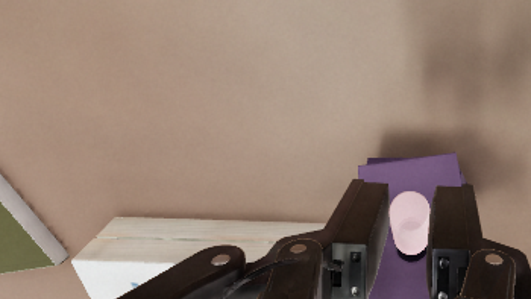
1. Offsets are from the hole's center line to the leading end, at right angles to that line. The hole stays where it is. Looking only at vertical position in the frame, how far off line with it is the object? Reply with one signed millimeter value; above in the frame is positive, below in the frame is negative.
-2.5 mm
